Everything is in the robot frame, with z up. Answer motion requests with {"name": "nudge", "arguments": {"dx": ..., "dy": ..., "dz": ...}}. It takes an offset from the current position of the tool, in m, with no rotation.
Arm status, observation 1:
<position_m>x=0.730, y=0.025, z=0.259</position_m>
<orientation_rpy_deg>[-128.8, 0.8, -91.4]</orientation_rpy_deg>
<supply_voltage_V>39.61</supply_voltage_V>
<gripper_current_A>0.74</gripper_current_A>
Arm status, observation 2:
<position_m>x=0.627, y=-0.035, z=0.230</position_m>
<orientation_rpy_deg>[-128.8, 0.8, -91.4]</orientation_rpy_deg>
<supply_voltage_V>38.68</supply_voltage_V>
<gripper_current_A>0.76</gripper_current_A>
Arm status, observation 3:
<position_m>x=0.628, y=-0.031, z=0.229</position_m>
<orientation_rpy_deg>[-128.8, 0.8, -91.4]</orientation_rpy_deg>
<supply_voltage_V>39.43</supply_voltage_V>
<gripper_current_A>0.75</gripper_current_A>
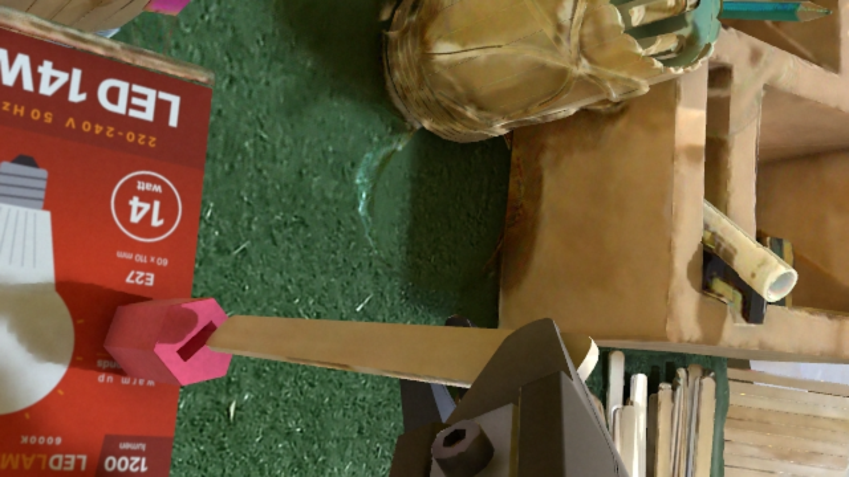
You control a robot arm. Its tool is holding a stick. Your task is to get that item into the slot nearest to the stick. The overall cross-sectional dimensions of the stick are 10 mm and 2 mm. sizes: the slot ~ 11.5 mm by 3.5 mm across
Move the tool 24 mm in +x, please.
{"name": "nudge", "arguments": {"dx": 0.024, "dy": 0.000, "dz": 0.000}}

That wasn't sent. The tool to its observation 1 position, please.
{"name": "nudge", "arguments": {"dx": 0.102, "dy": 0.056, "dz": 0.030}}
